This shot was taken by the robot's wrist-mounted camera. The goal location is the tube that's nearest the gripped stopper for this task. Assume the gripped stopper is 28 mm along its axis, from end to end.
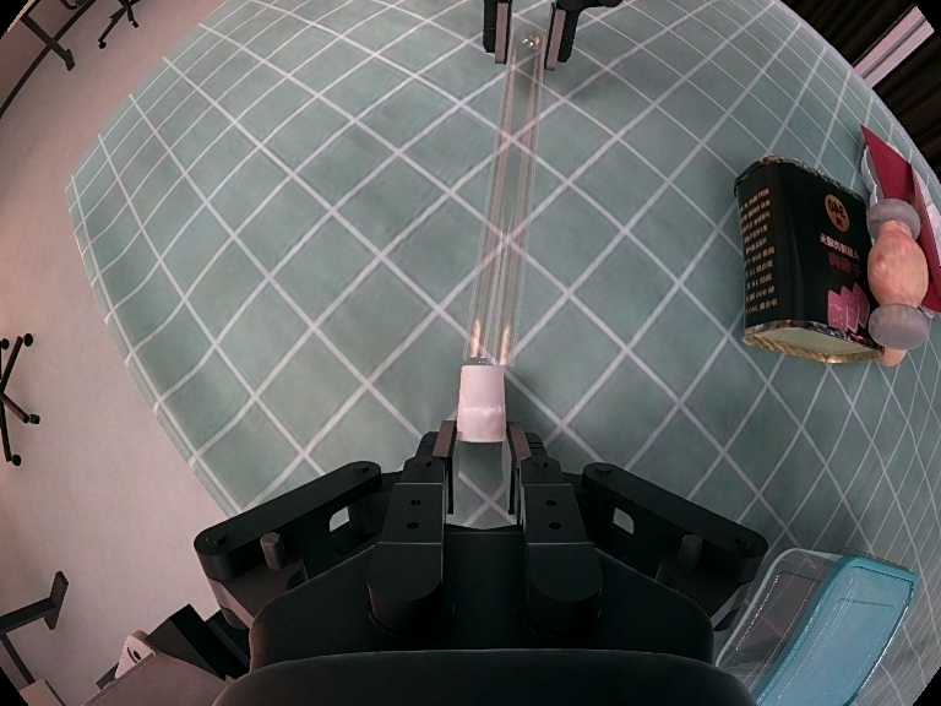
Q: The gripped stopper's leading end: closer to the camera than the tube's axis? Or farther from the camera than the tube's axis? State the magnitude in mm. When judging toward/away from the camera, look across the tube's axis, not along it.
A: Hard to tell from this view: somewhere between 11 mm closer and 12 mm farther. I'd look again from closer, or from another side.

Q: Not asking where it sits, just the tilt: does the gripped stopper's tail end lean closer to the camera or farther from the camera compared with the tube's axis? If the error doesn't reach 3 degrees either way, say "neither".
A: neither

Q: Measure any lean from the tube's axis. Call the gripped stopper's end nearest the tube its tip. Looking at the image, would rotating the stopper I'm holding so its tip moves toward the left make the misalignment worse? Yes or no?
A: Yes

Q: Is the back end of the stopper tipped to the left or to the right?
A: right

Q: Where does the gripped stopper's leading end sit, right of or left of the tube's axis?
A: left

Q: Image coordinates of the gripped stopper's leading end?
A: (482, 366)

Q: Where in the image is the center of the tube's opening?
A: (488, 362)

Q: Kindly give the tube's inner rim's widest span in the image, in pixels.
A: 47 px

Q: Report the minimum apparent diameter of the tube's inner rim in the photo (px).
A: 4 px

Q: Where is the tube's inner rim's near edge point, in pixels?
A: (488, 360)

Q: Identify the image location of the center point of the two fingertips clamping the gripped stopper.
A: (481, 449)

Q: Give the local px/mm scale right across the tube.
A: 2.6

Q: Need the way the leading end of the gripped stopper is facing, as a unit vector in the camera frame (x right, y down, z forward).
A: [0.02, -1.00, 0.09]

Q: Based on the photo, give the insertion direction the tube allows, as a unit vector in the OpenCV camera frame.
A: [0.14, -0.98, 0.10]

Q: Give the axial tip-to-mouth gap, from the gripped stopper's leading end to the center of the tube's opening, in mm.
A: 2 mm

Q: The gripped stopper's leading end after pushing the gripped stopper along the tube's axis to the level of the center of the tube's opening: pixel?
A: (483, 361)

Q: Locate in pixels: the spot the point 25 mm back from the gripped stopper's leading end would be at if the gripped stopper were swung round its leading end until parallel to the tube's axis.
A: (473, 430)
